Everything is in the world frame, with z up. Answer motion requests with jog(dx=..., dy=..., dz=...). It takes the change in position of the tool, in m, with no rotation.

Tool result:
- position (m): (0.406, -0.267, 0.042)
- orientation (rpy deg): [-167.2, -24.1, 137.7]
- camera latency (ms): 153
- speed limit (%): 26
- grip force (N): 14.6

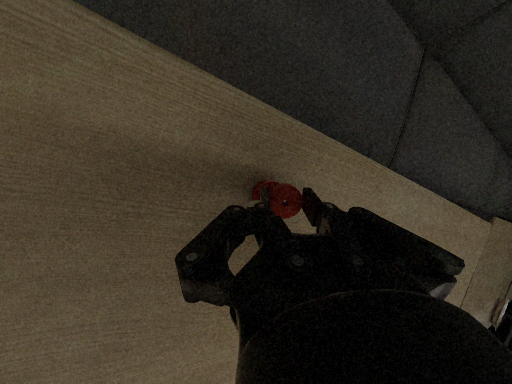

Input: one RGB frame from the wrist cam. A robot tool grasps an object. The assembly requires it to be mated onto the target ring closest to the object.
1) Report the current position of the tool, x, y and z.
(0.406, -0.267, 0.042)

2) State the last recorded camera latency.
153 ms
